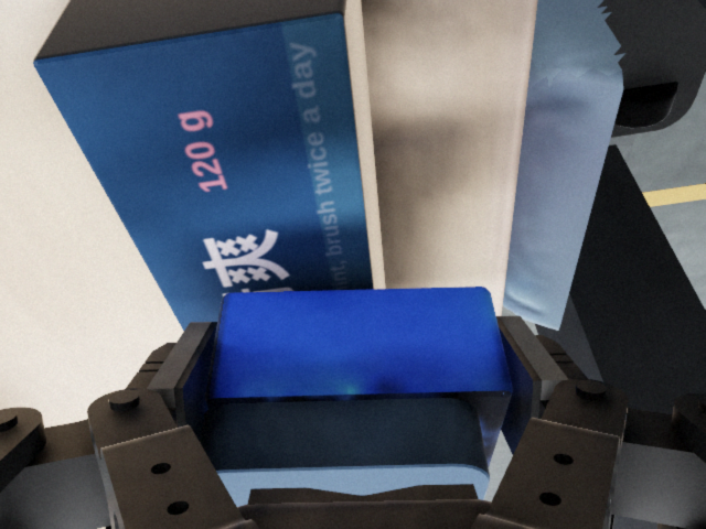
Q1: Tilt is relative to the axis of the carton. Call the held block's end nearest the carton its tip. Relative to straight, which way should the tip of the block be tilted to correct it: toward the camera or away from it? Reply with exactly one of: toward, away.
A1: toward
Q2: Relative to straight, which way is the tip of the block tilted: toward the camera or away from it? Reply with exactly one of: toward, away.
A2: away
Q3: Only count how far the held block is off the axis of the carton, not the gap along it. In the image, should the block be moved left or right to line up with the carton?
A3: Left
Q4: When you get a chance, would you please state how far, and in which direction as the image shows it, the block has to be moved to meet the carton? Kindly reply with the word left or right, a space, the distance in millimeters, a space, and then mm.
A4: left 20 mm
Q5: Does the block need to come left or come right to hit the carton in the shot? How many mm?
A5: Left, 20 mm
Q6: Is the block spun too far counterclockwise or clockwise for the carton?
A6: Clockwise
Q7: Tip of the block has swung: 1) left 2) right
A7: 2
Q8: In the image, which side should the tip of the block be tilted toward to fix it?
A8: Left
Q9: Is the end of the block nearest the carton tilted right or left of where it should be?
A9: right
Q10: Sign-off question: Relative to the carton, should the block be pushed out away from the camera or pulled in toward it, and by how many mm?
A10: In toward the camera, 13 mm
